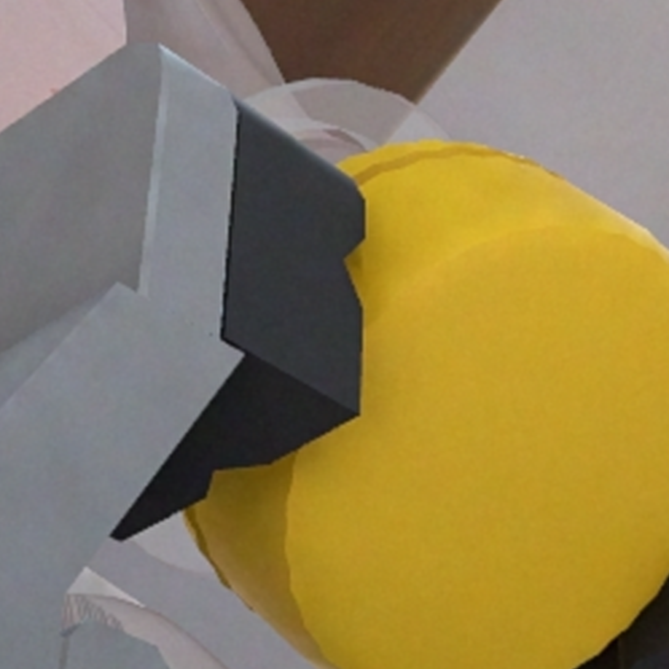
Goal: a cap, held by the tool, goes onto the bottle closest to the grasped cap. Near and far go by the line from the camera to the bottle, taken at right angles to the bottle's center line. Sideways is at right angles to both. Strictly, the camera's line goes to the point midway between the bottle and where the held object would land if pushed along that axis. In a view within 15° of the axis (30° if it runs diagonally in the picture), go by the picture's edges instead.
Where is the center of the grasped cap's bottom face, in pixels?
(399, 380)
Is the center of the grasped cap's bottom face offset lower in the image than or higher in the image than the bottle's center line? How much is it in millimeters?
0.0 mm
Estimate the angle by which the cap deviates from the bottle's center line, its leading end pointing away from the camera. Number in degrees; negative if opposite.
10.1
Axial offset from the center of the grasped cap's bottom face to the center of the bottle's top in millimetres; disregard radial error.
8.8 mm
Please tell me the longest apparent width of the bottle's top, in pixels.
524
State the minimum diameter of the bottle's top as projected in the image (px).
374
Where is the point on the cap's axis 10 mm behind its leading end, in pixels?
(483, 444)
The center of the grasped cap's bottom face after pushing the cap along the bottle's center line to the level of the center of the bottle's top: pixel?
(309, 338)
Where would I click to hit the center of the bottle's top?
(310, 338)
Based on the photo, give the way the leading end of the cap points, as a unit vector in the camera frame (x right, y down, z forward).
[-0.55, -0.24, 0.80]
